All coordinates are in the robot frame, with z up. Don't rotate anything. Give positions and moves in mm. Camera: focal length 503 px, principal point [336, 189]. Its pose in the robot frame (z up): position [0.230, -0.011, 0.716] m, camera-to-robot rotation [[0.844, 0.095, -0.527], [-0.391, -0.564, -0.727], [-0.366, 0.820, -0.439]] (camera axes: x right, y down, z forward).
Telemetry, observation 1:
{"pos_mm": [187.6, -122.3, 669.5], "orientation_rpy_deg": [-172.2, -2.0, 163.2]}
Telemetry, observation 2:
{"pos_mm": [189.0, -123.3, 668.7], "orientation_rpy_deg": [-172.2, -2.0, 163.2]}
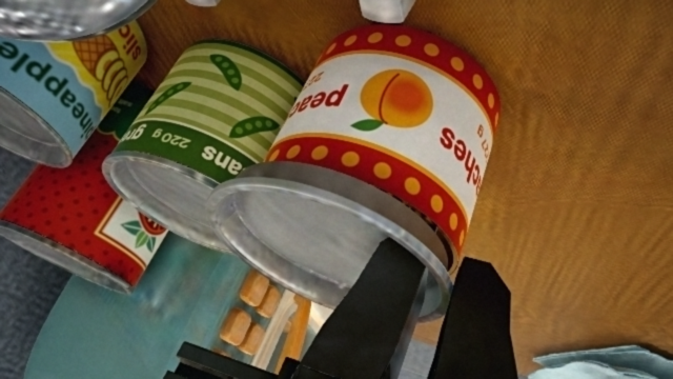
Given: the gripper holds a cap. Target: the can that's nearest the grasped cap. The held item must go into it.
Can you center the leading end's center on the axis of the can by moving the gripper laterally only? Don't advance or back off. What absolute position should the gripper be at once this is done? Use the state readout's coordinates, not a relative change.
[182.9, -139.0, 668.7]
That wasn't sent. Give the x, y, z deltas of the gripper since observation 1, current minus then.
[1.4, -1.0, -0.8]
